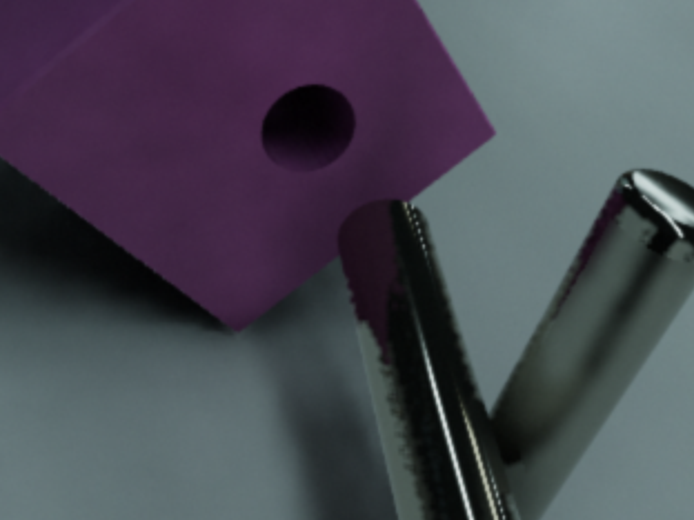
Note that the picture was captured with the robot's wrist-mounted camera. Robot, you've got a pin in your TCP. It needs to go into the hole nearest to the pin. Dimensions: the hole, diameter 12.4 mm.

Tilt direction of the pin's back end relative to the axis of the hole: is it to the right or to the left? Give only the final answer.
left

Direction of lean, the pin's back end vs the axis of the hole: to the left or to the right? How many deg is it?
12° left

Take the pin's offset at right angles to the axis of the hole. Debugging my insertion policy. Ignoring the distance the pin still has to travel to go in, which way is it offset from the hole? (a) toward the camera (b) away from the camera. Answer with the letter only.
b

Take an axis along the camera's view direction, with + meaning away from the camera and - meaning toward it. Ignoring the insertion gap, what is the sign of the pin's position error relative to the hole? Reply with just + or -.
+
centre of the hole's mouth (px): (309, 129)
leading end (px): (382, 231)
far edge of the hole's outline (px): (330, 163)
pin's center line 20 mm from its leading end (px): (413, 347)
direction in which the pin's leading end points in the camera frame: [-0.25, -0.79, 0.56]
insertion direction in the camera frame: [-0.45, -0.73, 0.52]
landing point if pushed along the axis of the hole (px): (342, 167)
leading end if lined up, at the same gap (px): (349, 195)
